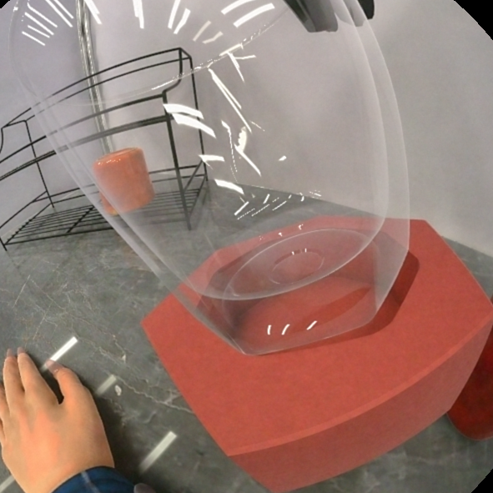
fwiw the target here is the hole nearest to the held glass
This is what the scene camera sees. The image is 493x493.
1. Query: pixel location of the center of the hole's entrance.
[303, 268]

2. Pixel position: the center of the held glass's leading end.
[297, 270]

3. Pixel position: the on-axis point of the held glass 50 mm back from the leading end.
[223, 107]

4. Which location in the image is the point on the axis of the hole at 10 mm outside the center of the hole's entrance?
[297, 242]

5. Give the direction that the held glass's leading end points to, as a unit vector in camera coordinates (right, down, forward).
[0.43, 0.83, 0.35]

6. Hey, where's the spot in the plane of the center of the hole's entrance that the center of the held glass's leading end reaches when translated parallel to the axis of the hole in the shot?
[300, 284]

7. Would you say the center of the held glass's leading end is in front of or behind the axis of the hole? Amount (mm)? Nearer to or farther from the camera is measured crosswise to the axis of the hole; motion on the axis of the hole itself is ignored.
In front, 10.2 mm

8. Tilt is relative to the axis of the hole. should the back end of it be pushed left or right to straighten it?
right

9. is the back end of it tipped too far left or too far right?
left

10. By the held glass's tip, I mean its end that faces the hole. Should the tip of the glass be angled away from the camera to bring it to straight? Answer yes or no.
no

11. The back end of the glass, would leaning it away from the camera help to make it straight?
Yes
